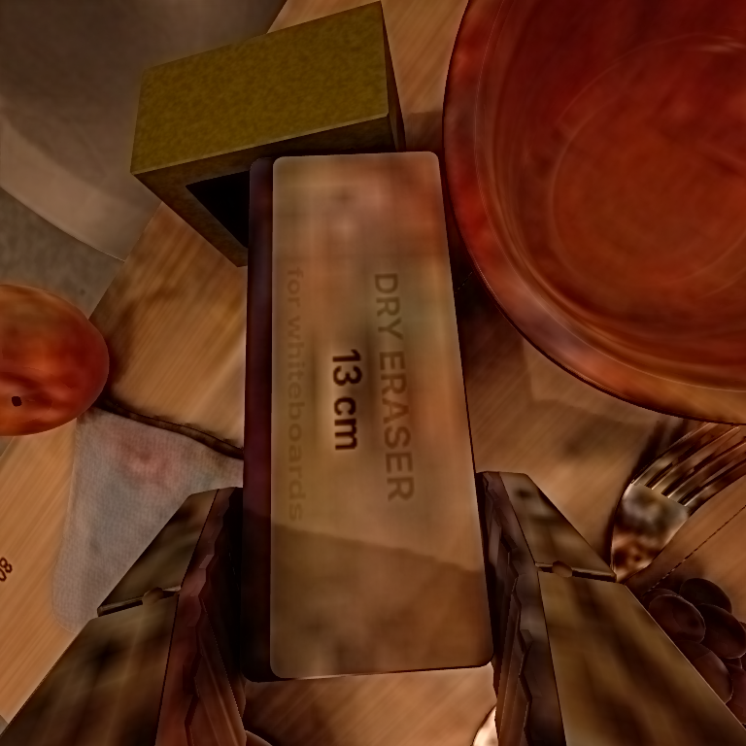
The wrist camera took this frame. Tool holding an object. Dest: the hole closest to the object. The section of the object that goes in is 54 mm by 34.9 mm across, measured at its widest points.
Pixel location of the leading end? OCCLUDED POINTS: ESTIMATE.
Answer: (348, 193)

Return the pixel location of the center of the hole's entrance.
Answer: (290, 207)

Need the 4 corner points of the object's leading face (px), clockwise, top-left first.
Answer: (252, 155), (436, 148), (420, 222), (280, 228)

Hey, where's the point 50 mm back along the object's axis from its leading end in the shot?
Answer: (354, 339)

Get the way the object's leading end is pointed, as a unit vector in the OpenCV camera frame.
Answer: [-0.05, -0.97, 0.22]

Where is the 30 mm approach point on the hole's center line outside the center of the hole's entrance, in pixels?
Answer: (290, 284)

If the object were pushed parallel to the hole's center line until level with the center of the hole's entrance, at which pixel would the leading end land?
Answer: (347, 183)

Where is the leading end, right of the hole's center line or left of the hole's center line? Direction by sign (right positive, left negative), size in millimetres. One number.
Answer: 19

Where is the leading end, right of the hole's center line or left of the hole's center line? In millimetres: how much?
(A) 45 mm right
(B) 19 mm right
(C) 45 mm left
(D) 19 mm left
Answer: B

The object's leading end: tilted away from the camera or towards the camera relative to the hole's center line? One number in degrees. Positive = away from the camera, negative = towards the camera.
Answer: -0.8

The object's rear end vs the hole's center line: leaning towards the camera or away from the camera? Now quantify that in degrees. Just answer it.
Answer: Away, 0.8°

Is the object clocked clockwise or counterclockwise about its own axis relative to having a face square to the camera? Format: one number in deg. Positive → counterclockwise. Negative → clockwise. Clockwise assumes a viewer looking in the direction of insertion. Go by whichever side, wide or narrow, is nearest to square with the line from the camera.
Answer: 1.4

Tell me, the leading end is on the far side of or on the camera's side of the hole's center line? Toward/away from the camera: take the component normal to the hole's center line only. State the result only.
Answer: Camera's side

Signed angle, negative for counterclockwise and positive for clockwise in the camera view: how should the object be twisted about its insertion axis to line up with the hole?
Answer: -12.6°
